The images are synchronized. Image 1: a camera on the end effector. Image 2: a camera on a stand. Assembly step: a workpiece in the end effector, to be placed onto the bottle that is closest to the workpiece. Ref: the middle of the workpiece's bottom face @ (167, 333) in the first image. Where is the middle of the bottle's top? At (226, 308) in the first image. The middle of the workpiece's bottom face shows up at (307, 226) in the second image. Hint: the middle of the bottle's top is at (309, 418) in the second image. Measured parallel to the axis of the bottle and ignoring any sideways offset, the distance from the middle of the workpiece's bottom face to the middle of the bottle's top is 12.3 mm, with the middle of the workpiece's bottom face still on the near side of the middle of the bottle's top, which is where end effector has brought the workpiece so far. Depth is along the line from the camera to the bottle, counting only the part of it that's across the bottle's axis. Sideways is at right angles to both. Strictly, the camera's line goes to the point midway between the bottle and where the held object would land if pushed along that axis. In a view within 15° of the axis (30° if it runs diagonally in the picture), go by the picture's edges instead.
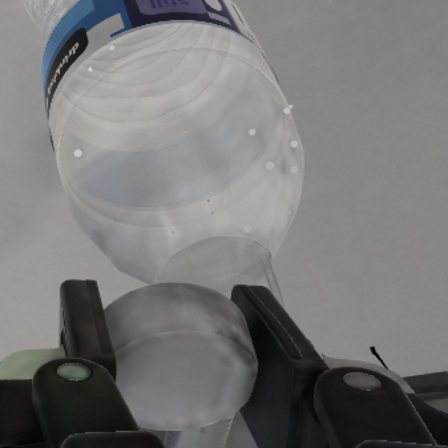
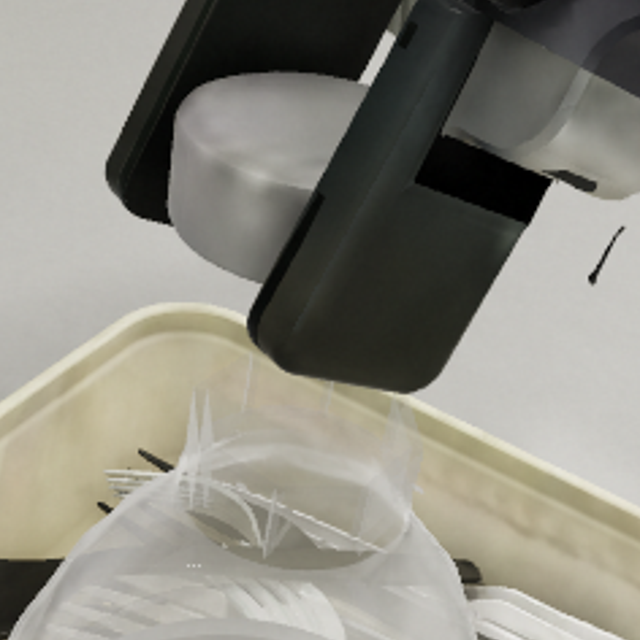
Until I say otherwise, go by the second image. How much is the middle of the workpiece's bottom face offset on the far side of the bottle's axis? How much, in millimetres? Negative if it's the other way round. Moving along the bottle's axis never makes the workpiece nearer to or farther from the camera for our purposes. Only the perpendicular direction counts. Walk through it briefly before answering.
The second image: leading end at (307, 226), bottle at (309, 418)
The first image: leading end at (167, 333), bottle at (226, 308)
Let g be the gap along the axis, d the offset away from the second image's camera, and s the offset to the right in the second image
s ≈ -3.9 mm
In the second image it looks 20.2 mm out along the axis: 0.77 g + 0.64 d + 0.01 s = 20.2
In the first image it looks 1.7 mm out along the axis: 0.78 g - 0.54 d - 0.33 s = 1.7
Solving: g = 12.2 mm, d = 16.9 mm
So: 16.9
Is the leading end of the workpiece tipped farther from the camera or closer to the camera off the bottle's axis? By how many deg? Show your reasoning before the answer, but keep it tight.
If it were straight, the workpiece would be seen about 59° from end-on
It's seen about 62° from end-on
Its rear end leans 62 - 59 = 3° farther from the camera, so its leading end points closer to the camera
So: Closer, 3°
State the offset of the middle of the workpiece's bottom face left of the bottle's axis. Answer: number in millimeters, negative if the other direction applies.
3.9
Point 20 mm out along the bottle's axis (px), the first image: (253, 387)
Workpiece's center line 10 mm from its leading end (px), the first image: (175, 376)
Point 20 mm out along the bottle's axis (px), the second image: (340, 256)
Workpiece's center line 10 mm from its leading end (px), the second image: (319, 142)
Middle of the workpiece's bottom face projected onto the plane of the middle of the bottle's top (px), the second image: (291, 317)
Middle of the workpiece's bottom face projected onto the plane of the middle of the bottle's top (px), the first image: (155, 286)
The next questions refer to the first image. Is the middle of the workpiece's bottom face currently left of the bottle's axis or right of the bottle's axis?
Left
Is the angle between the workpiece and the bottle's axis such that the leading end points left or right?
Right
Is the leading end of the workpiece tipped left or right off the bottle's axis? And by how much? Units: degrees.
Right, 3°
